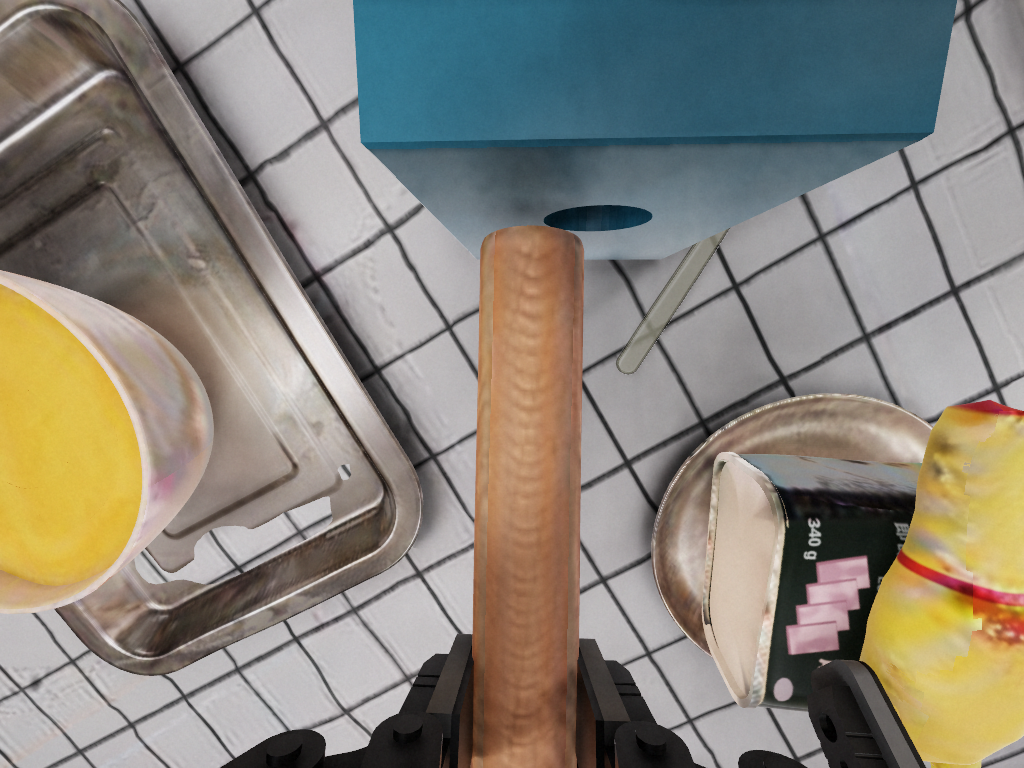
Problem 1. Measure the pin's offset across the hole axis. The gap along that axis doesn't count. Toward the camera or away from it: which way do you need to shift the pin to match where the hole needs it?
Away
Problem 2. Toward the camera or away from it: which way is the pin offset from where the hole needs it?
Toward
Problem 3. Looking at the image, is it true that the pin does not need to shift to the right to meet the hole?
No
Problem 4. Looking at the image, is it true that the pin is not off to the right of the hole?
Yes
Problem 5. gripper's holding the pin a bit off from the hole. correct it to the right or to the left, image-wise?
to the right
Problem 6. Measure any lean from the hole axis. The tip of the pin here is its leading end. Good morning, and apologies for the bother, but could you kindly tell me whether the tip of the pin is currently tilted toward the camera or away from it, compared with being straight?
Away
